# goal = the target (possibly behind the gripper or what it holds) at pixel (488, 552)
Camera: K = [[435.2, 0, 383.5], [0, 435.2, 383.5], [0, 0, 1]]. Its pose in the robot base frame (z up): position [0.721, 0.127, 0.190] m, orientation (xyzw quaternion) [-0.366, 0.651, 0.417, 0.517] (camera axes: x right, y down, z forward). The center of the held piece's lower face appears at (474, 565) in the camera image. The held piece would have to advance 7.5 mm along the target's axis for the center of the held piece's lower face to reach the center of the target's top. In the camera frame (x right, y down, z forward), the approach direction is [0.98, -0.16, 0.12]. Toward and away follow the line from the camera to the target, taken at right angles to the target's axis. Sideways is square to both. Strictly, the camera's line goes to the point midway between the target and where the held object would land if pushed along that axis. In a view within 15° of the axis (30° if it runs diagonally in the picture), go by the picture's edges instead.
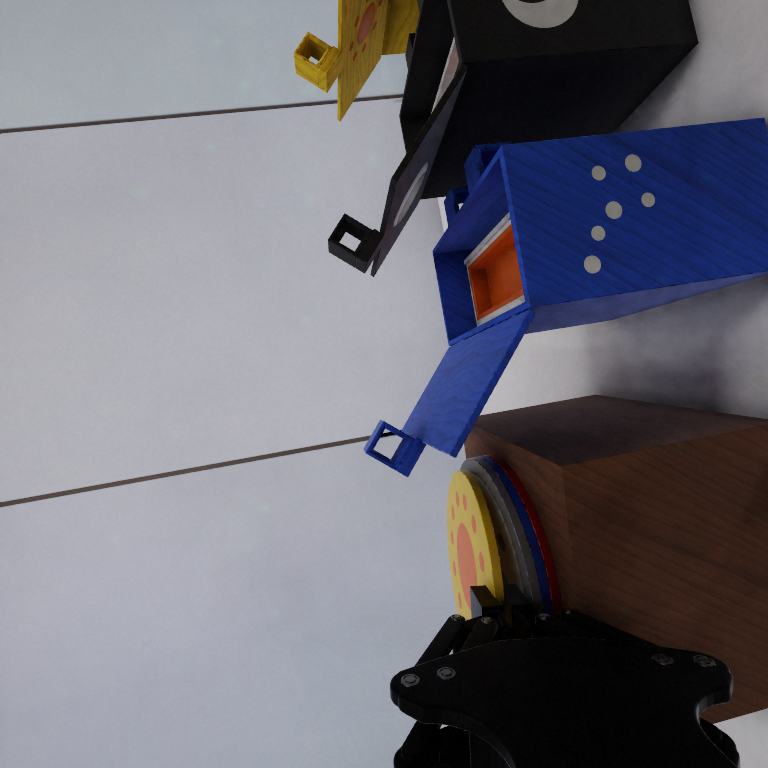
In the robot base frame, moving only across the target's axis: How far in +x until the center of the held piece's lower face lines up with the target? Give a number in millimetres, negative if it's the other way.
4
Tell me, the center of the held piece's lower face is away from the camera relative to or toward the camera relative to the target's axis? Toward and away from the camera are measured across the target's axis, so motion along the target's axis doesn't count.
Away
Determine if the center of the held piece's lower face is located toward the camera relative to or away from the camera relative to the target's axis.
Away
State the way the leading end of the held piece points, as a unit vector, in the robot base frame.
[-0.13, -0.01, -0.99]
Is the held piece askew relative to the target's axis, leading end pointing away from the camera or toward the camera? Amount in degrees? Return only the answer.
0 degrees
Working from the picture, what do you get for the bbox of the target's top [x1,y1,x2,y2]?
[458, 458, 535, 661]
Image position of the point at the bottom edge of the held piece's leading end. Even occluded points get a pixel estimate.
(489, 675)
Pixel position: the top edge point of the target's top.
(463, 460)
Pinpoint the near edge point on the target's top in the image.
(519, 544)
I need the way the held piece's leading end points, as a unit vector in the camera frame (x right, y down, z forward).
[1.00, -0.04, 0.06]
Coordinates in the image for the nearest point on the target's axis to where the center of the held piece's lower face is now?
(474, 555)
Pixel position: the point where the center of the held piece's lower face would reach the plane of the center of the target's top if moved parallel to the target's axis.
(488, 561)
